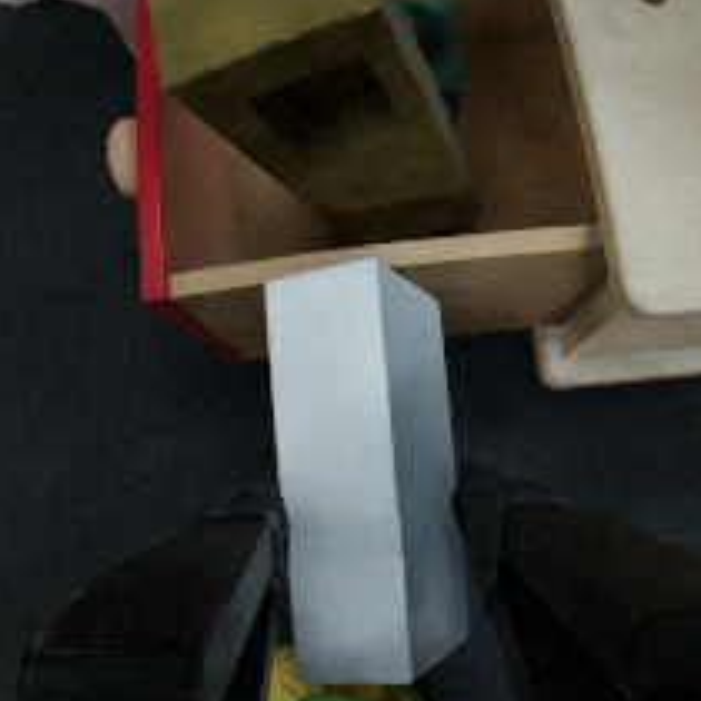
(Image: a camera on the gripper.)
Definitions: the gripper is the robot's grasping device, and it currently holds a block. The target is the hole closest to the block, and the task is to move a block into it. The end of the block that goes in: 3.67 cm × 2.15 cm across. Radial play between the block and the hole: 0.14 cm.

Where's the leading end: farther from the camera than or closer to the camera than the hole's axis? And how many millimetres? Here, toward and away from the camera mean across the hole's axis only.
0.9 mm closer

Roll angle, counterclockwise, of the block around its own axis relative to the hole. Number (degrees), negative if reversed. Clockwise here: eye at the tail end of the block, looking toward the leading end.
6.3

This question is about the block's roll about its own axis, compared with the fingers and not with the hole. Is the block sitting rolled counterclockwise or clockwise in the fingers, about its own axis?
Counterclockwise

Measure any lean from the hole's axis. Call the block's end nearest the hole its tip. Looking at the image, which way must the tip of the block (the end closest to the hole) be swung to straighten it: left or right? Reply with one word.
left

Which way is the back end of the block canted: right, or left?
It's canted left.

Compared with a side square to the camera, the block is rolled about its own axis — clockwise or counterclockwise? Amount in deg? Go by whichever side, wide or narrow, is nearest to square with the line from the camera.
21.7° counterclockwise

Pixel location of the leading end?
(358, 289)

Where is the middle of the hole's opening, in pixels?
(334, 119)

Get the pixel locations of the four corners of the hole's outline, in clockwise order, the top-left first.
(241, 101), (363, 57), (412, 136), (312, 168)

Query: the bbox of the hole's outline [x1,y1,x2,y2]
[241, 57, 412, 168]

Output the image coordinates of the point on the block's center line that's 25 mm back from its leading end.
(369, 418)

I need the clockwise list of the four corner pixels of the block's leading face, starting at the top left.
(261, 279), (374, 254), (439, 299), (345, 315)

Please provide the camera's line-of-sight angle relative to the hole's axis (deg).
62.3

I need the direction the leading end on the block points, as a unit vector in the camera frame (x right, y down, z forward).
[-0.09, -1.00, 0.03]

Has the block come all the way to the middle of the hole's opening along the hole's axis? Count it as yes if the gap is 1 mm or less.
No

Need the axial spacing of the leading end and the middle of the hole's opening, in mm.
37.5

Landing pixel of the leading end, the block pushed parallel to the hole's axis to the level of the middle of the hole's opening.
(318, 121)

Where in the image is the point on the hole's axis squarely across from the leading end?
(375, 286)
